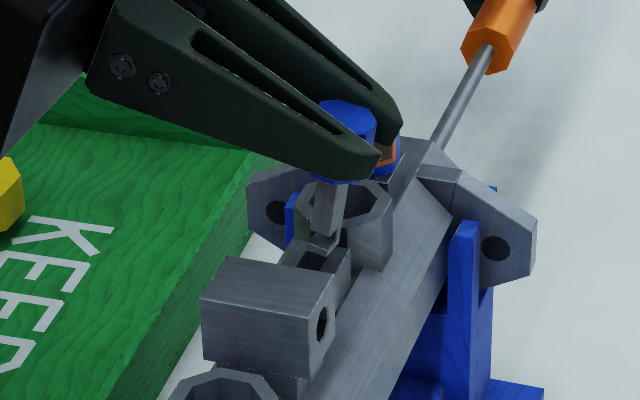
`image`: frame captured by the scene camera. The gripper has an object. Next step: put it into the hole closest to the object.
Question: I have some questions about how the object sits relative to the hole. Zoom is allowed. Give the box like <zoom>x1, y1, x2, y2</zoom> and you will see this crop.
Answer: <zoom>250, 160, 400, 310</zoom>
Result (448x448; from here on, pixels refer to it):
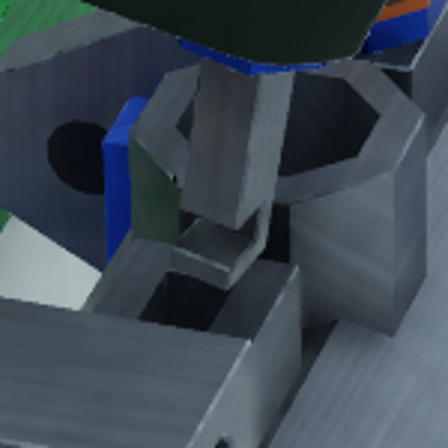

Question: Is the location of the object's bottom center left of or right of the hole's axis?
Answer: Right

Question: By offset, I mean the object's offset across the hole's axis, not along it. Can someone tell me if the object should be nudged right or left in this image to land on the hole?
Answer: It should be nudged left.

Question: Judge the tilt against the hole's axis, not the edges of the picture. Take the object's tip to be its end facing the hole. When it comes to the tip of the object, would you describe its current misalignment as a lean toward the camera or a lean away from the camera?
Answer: Away

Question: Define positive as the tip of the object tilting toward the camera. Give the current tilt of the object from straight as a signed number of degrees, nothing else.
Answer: -4.0

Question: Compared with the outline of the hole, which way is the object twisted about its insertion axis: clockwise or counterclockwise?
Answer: It's twisted clockwise.

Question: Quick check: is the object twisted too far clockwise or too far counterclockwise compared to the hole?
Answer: clockwise

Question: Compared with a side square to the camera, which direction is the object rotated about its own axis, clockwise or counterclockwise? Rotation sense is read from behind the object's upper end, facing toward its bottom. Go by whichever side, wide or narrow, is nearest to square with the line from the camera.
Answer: Clockwise

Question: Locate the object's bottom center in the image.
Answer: (217, 258)

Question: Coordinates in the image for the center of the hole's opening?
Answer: (185, 303)

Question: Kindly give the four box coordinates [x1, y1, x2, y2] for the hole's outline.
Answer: [134, 270, 236, 335]

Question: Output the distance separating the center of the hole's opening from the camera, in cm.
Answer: 48.7 cm

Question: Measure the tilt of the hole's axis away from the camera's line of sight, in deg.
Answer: 55.6

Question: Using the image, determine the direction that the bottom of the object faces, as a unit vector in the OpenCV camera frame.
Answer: [-0.13, 0.80, 0.59]

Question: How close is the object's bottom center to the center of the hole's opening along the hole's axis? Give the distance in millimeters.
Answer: 5.8 mm

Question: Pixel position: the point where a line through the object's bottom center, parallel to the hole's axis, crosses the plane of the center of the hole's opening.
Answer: (218, 311)
